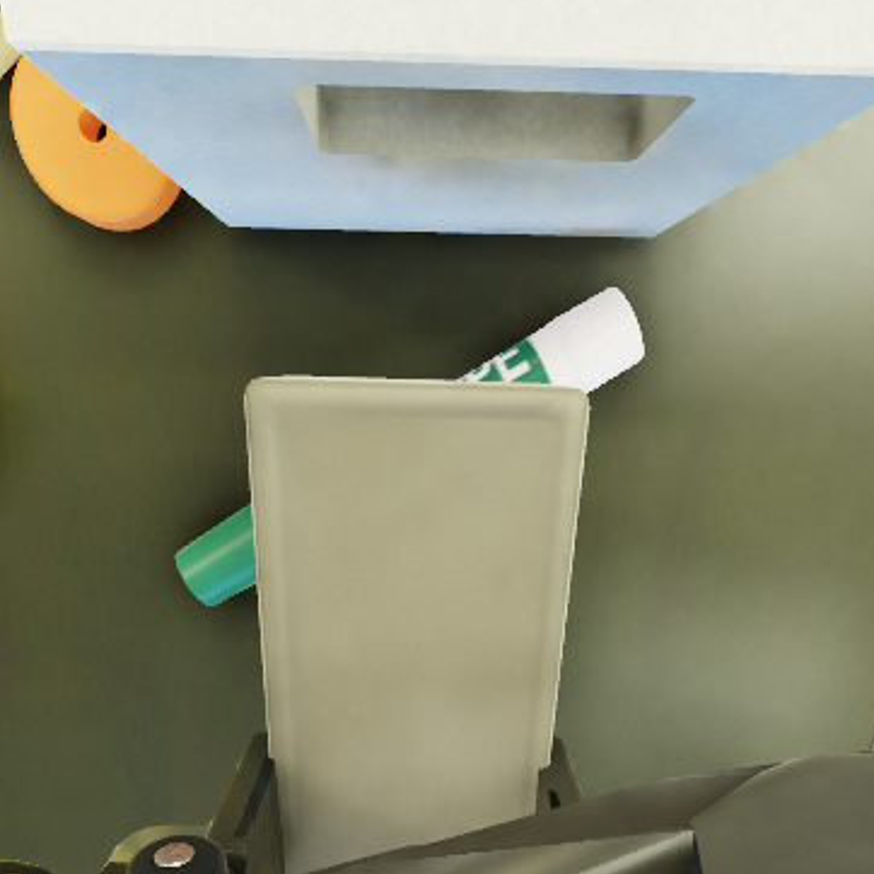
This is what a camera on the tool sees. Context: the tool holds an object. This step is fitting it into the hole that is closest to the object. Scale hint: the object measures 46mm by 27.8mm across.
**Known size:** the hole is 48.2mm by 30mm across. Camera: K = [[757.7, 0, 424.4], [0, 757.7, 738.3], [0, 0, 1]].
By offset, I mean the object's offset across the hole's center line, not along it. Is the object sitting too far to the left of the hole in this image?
Yes

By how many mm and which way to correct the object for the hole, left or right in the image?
8 mm right

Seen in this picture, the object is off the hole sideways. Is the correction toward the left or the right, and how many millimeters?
Toward the right, 8 mm

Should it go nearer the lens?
No
